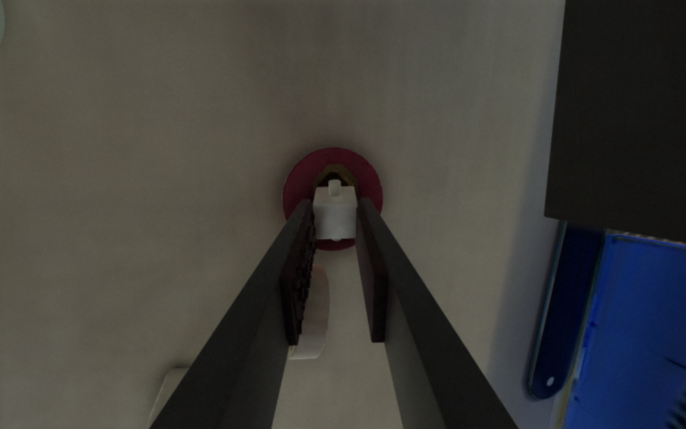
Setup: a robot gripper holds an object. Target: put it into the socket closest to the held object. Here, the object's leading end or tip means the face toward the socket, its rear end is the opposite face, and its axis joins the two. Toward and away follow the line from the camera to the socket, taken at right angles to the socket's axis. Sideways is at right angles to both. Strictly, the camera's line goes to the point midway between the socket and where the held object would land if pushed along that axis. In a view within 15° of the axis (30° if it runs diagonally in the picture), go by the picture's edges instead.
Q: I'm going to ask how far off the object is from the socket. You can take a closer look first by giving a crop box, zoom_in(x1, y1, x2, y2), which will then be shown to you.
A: zoom_in(280, 120, 410, 250)
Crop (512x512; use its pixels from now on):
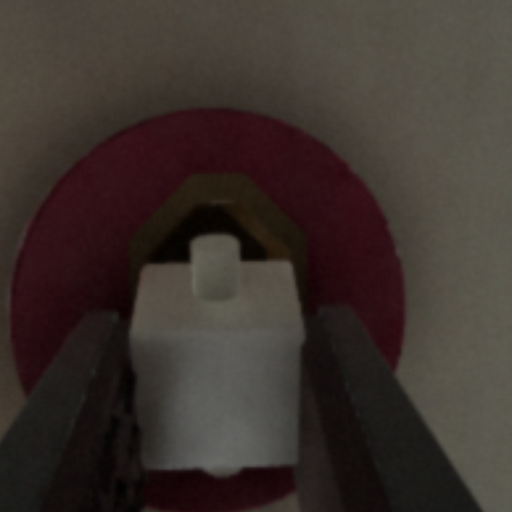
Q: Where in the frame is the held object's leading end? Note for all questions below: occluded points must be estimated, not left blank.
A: [219, 325]
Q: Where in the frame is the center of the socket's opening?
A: [222, 320]
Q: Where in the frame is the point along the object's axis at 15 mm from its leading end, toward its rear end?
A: [219, 392]
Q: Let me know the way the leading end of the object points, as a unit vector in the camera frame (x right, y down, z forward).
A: [-0.03, -0.51, 0.86]
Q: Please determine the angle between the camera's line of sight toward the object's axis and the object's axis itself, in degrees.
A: 27.5°
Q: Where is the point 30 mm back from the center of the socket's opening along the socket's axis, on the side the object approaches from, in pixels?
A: [304, 353]
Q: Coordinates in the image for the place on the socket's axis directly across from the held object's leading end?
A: [237, 326]
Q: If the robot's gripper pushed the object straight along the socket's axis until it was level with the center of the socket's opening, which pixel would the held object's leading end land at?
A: [205, 319]
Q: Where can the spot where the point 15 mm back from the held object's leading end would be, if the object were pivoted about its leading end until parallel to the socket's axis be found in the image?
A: [256, 341]
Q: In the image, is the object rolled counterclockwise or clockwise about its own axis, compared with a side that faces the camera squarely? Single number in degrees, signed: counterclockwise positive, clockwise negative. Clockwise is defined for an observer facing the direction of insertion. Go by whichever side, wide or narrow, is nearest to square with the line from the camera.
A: 1.4
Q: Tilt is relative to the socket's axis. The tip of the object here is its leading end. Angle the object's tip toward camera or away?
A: toward
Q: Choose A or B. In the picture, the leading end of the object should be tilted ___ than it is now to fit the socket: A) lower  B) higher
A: A
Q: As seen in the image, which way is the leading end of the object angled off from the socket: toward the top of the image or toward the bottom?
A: top
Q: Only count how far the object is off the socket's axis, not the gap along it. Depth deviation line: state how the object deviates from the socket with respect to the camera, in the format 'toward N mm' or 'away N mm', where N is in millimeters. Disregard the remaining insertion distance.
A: toward 2.1 mm
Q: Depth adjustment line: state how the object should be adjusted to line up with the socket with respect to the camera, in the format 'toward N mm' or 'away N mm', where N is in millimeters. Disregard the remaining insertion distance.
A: away 2.1 mm
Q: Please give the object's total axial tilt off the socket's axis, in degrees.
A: 25.4°
